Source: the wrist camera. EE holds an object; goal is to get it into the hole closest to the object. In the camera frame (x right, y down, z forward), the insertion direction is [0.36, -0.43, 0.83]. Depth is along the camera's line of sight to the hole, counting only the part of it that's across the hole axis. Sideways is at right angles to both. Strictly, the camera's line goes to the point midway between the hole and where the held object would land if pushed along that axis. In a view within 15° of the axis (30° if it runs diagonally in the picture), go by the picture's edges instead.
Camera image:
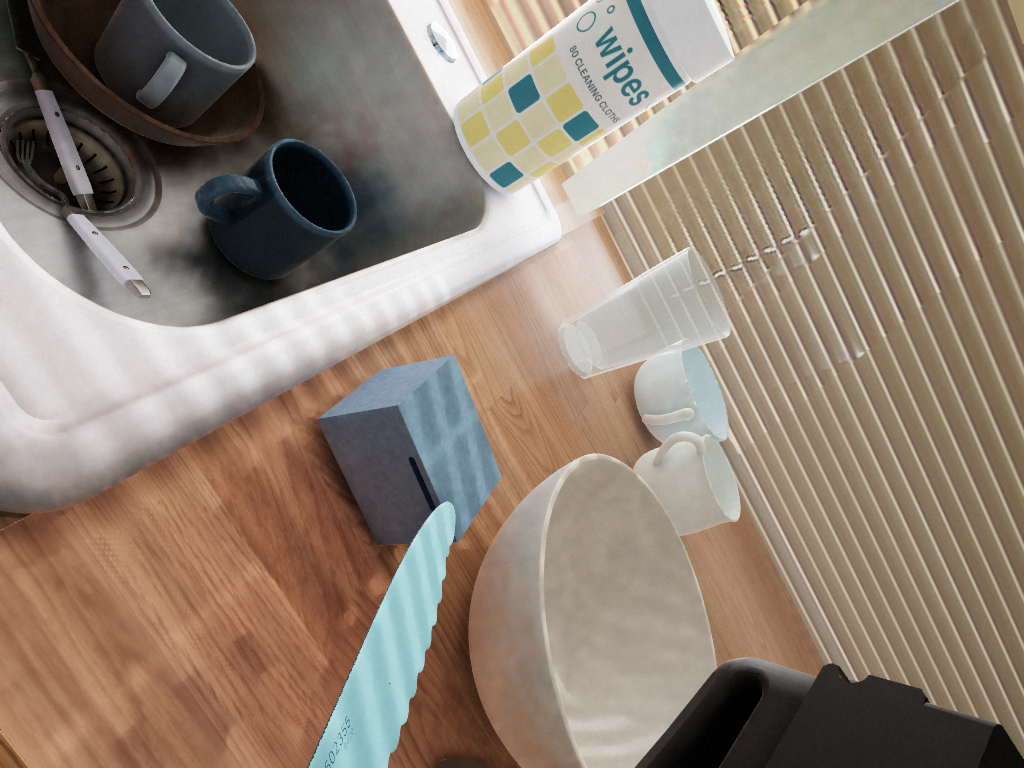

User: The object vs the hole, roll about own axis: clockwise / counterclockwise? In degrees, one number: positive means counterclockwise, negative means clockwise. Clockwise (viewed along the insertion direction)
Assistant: -6

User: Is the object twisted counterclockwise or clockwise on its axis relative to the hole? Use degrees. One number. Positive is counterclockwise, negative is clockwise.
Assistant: -6

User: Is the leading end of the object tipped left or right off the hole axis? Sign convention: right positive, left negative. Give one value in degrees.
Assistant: -6

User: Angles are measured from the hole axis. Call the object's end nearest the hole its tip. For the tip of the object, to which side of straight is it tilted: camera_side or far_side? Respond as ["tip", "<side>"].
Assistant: ["tip", "far_side"]

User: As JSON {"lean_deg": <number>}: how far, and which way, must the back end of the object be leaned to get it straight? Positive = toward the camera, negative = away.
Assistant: {"lean_deg": -14}
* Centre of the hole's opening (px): [422, 484]
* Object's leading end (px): [453, 508]
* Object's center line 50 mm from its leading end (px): [422, 576]
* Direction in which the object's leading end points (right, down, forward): [0.14, -0.33, 0.93]
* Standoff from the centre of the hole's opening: 3.3 mm
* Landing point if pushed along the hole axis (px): [456, 504]
